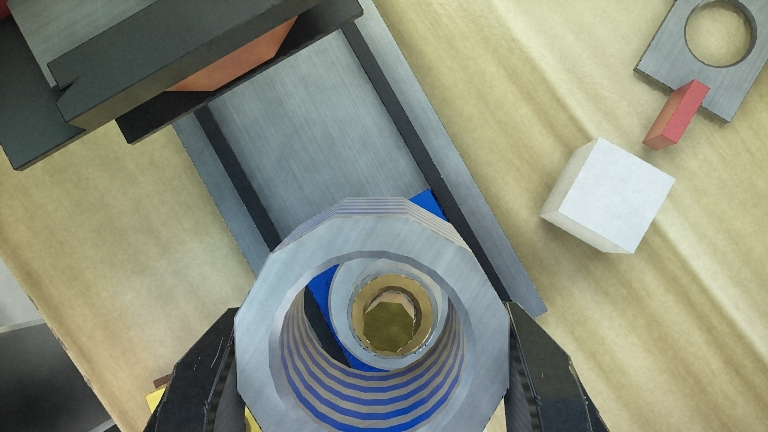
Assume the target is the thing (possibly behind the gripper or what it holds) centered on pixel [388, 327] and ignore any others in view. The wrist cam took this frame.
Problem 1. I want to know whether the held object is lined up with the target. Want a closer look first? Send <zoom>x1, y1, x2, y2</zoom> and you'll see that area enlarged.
<zoom>240, 112, 560, 432</zoom>
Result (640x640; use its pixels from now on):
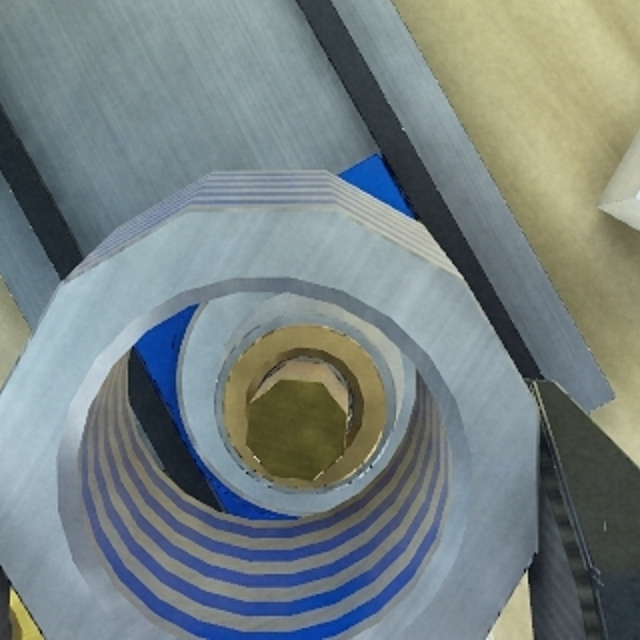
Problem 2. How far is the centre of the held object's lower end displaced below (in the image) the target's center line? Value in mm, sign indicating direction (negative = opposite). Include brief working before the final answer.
Leading end at (271,377), target at (296,430)
Gap along the axis ≈ 5.8 mm
Pushed straight on, it lands at (274,373)
Its miss has a component of 56.7 px toward the top of the picture
Scale that way ≈ 8.77 px/mm
Offset = 56.7 / 8.77 = 6.5 mm
Final answer: -6.5
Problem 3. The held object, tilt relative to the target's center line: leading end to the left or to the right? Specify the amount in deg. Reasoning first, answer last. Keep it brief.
Leading end at (271,377)
30 mm back along its center line: (266,442)
If it were straight, that would be at (256,401)
The difference has a component of 10.1 px to the right
At about 10.83 px/mm, that's 10.1 / 10.83 = 0.9 mm
Its back end leans asin(0.9 / 30) = 2° that way, so its leading end points to the left
Final answer: left, 2 degrees
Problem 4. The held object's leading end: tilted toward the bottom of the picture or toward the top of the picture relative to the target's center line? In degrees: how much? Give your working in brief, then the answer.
Leading end at (271,377)
30 mm back along its center line: (266,442)
If it were straight, that would be at (256,401)
The difference has a component of 40.7 px toward the bottom of the picture
At about 10.88 px/mm, that's 40.7 / 10.88 = 3.7 mm
Its back end leans asin(3.7 / 30) = 7° that way, so its leading end points toward the top of the picture
Final answer: up, 7 degrees
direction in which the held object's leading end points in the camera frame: [0.00, -0.09, 1.00]
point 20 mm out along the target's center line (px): (290,451)
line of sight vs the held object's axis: 11 degrees
